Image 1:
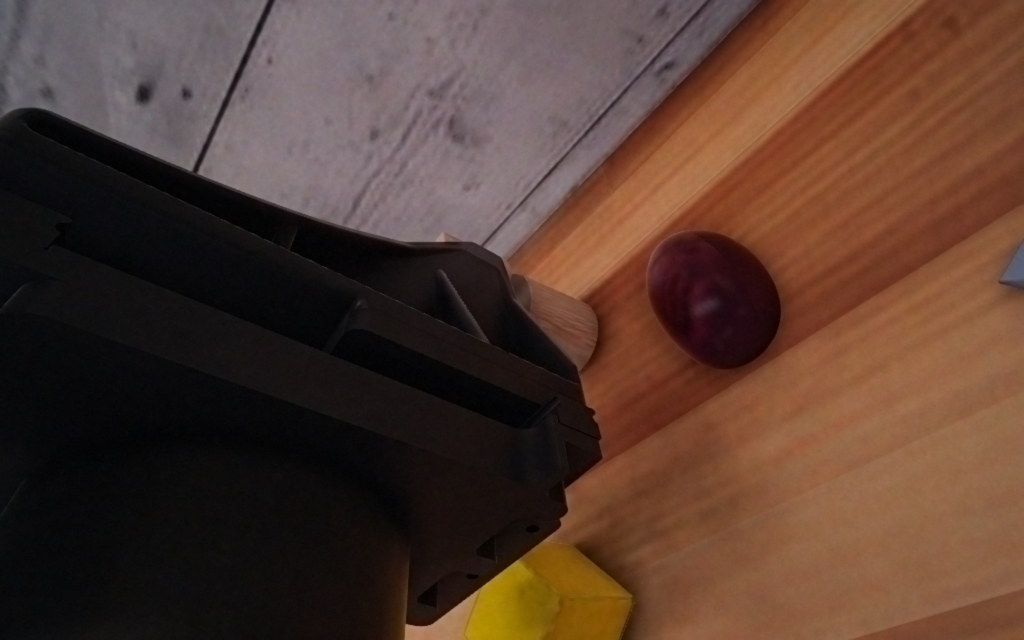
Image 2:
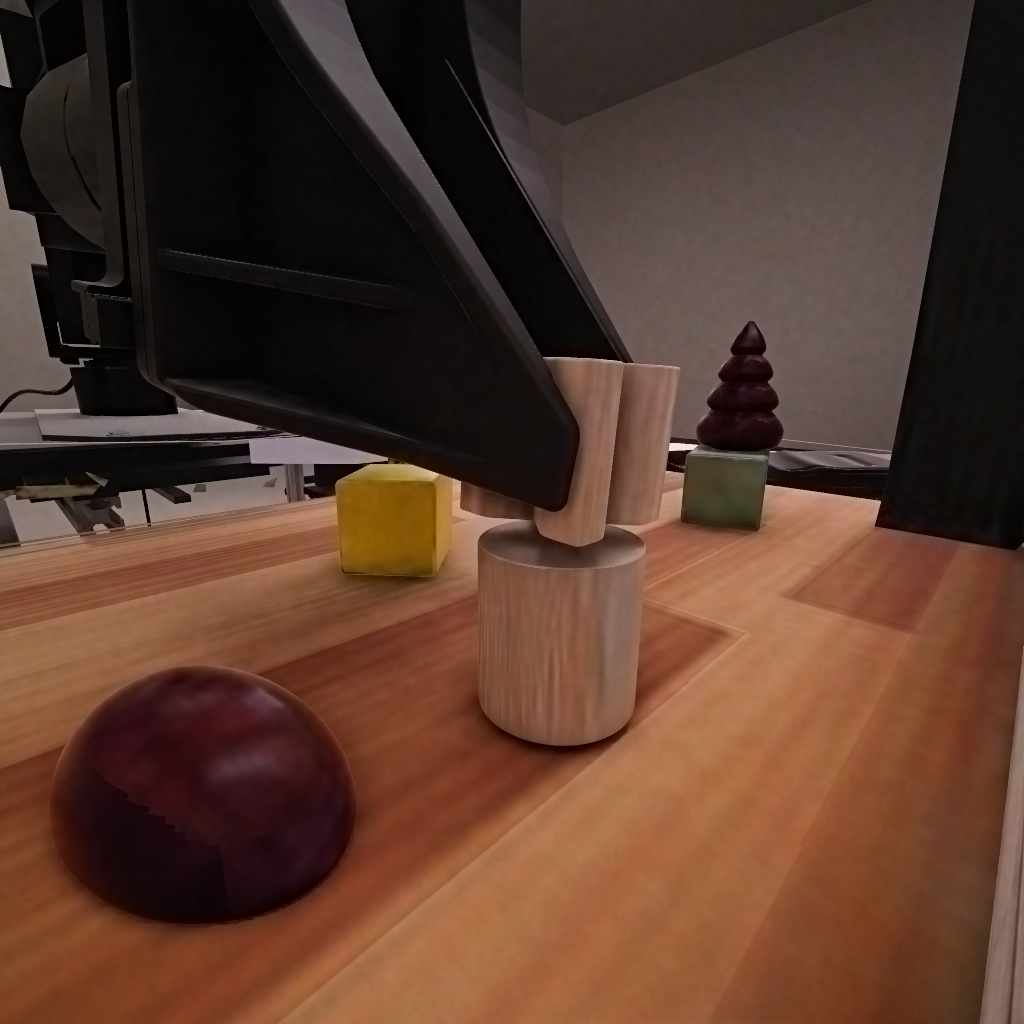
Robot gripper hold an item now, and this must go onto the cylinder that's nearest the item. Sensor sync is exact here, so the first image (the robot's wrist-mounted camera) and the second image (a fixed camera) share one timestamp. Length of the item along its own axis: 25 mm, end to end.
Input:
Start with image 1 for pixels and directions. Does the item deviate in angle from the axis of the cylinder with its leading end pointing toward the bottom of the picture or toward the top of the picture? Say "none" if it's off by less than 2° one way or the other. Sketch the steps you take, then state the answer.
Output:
Leading end at (492, 311)
10 mm back along its center line: (466, 301)
If it were straight, that would be at (467, 301)
The difference has a component of 0.5 px toward the top of the picture
At about 3.22 px/mm, that's 0.5 / 3.22 = 0.2 mm
Its back end leans asin(0.2 / 10) = 1° that way, so its leading end points toward the bottom of the picture
Answer: none

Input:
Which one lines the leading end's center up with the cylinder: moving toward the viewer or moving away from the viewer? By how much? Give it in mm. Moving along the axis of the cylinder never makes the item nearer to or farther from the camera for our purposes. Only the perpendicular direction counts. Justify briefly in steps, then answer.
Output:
Image 1: leading end at (492, 311), cylinder at (503, 314)
Image 2: leading end at (560, 514), cylinder at (560, 539)
Let g be the gap along the axis, d the offset away from image 1's camera, and s the offset downward in image 1
s ≈ 0.4 mm
In image 1 it looks 3.4 mm out along the axis: 0.84 g + 0.55 d = 3.4
In image 2 it looks -0.3 mm across the axis (right is positive): 1.0 d - 0.03 s = -0.3
Solving: g = 4.2 mm, d = -0.3 mm
Answer: 0.3 mm away

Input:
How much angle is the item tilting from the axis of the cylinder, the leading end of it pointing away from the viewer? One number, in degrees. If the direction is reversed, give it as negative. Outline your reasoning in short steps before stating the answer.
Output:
If it were straight, the item would be seen about 58° from end-on
It's seen about 61° from end-on
Its back end leans 61 - 58 = 3° away from the viewer, so its leading end points toward the viewer
Answer: -3
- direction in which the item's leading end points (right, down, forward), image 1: [0.79, 0.32, 0.52]
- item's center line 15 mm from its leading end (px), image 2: (568, 424)
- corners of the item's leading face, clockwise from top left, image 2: (456, 508), (547, 490), (661, 519), (578, 549)
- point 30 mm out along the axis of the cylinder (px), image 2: (567, 354)
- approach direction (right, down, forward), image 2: [-0.01, 0.97, 0.25]
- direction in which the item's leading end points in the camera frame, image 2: [-0.07, 0.96, 0.26]
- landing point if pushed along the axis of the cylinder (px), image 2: (559, 538)
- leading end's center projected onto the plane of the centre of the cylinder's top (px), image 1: (503, 315)

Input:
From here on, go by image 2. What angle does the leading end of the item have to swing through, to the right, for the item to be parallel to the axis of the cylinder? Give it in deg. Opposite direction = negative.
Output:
3

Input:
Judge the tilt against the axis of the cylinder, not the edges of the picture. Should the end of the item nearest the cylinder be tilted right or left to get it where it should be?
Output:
right

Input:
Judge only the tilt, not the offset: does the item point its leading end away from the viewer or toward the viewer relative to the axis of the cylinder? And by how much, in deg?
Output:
1° away
